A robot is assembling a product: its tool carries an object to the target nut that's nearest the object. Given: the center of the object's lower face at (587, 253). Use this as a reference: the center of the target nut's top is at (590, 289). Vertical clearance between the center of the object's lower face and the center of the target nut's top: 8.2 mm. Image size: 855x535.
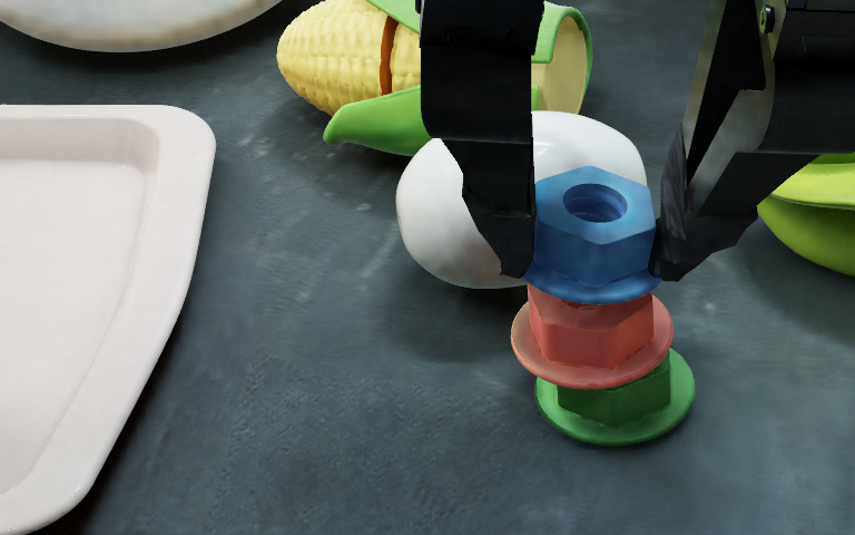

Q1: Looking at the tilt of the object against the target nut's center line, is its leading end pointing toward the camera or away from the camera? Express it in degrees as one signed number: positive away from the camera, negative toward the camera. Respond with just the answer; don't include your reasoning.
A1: -1
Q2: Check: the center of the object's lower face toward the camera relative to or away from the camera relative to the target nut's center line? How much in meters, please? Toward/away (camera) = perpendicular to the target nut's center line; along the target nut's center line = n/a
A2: away, 0.0016 m
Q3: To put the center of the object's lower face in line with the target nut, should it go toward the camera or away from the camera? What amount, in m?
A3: toward, 0.0016 m
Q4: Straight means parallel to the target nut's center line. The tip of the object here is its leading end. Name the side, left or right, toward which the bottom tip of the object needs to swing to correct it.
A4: right
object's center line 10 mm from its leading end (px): (593, 215)
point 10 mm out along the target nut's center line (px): (587, 251)
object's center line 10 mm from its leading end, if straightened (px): (584, 215)
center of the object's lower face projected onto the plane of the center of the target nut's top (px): (588, 284)
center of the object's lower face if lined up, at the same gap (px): (588, 258)
